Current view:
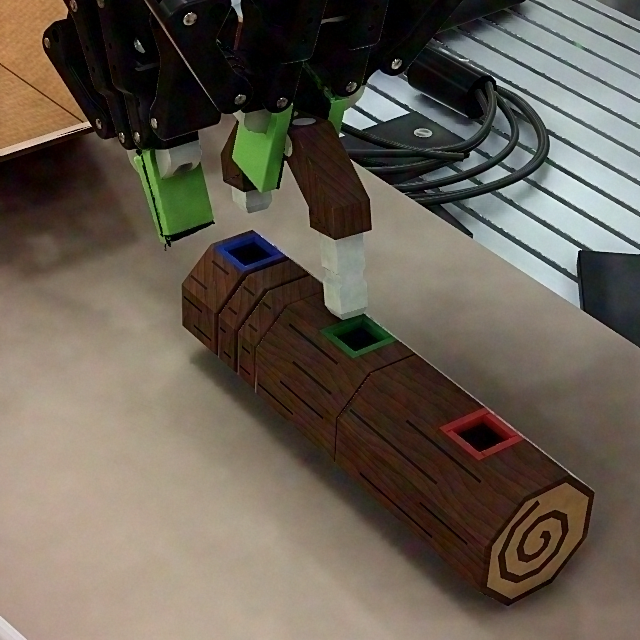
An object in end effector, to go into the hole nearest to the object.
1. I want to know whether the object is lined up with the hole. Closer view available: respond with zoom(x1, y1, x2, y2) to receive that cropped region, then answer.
zoom(270, 170, 460, 360)
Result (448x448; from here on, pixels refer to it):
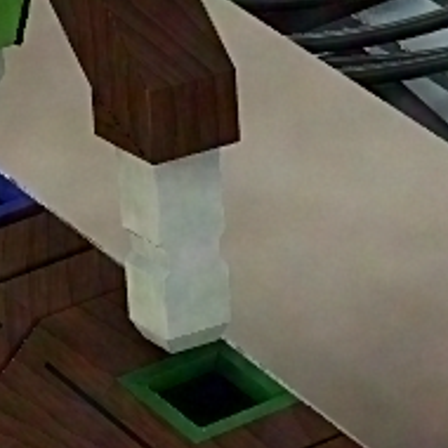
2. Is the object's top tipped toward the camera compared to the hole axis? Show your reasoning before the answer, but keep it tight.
Leading end at [181, 339]
50 mm back along its center line: [160, 41]
If it were straight, that would be at [196, 67]
The difference has a component of 31.6 px away from the camera
At about 3.31 px/mm, that's 31.6 / 3.31 = 9.5 mm
Its top leans asin(9.5 / 50) = 11° that way, so its leading end points toward the camera
Answer: No
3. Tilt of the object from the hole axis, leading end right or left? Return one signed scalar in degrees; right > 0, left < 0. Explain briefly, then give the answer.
Leading end at [181, 339]
50 mm back along its center line: [160, 41]
If it were straight, that would be at [196, 67]
The difference has a component of 38.0 px left
At about 6.55 px/mm, that's 38.0 / 6.55 = 5.8 mm
Its top leans asin(5.8 / 50) = 7° that way, so its leading end points right
Answer: 7
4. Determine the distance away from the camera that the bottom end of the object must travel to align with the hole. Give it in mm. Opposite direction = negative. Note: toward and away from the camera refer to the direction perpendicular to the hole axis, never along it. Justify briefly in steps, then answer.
Leading end at [181, 339], hole at [208, 389]
Gap along the axis ≈ 3.8 mm
Pushed straight in, it lands at [180, 359]
Its miss has a component of 28.6 px away from the camera
Scale that way ≈ 3.61 px/mm
Offset = 28.6 / 3.61 = 7.9 mm
Answer: -7.9
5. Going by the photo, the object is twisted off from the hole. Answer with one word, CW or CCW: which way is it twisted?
CW
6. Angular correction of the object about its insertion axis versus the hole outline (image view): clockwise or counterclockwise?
counterclockwise
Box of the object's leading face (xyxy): [138, 321, 225, 357]
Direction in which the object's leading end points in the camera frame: [0.07, 0.92, 0.40]
